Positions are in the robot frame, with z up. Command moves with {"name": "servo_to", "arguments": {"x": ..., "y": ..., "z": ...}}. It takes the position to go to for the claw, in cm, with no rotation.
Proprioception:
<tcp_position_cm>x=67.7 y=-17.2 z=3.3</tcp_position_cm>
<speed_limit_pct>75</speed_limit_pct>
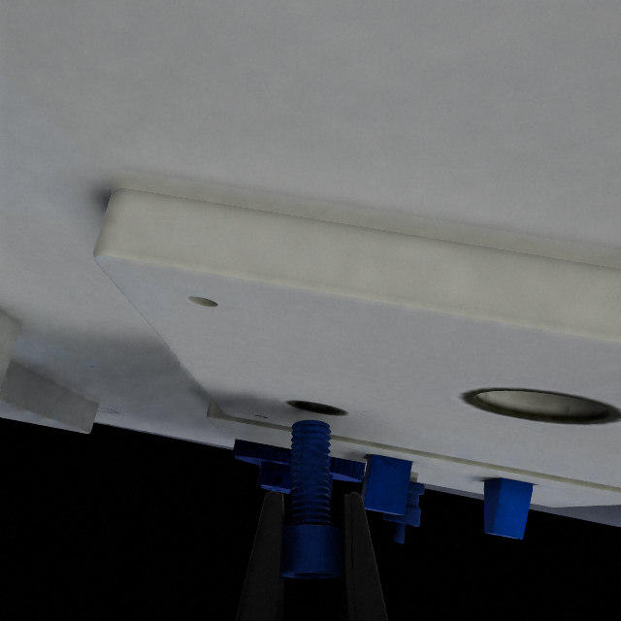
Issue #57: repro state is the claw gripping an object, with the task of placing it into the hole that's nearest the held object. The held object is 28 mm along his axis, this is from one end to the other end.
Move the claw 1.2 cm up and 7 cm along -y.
{"name": "servo_to", "arguments": {"x": 67.7, "y": -24.2, "z": 4.5}}
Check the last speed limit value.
75%
